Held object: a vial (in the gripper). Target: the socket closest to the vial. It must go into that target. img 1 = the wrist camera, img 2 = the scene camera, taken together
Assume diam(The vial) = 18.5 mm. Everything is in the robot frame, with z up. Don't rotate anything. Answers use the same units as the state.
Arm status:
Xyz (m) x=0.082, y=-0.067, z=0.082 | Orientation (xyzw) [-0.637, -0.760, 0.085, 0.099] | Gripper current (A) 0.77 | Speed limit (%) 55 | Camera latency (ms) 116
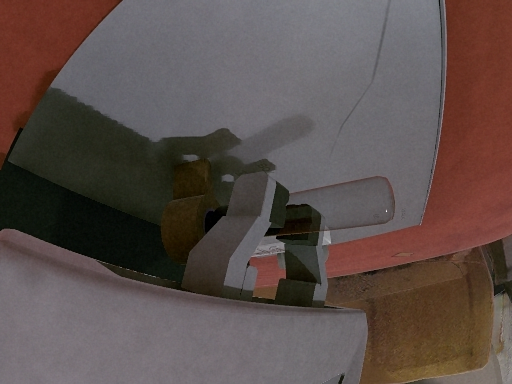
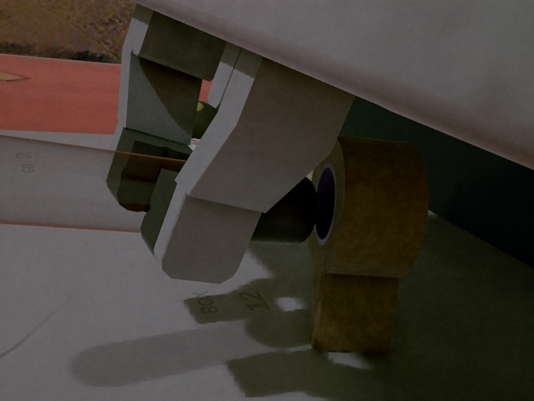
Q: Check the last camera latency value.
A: 116 ms
